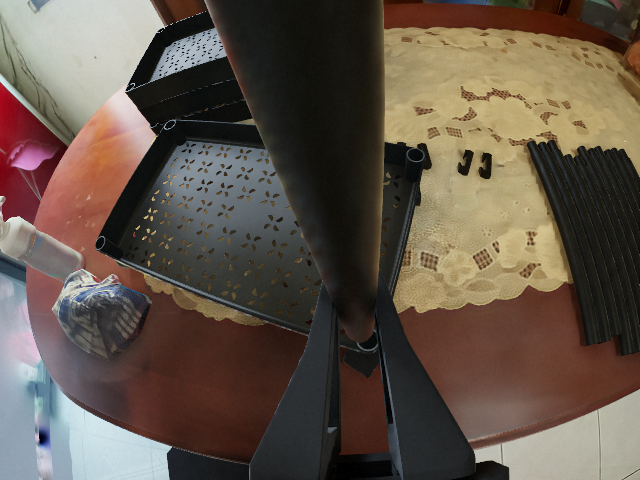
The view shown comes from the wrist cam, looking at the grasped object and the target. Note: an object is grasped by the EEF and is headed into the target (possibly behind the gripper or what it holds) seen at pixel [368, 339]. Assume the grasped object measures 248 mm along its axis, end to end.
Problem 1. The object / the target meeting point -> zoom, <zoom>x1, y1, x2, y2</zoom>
<zoom>320, 290, 420, 390</zoom>
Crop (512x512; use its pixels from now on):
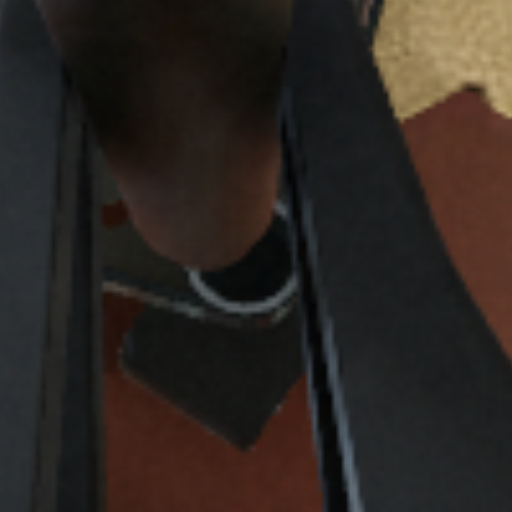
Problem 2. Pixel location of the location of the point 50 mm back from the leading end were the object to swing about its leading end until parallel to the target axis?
(187, 139)
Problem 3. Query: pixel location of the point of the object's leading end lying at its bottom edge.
(208, 271)
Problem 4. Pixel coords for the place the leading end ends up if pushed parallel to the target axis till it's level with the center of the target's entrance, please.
(213, 248)
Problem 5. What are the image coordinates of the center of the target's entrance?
(246, 252)
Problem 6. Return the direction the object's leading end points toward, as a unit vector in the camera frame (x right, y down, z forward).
[0.14, 0.42, 0.89]
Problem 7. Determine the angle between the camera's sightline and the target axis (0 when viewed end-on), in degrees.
7 deg
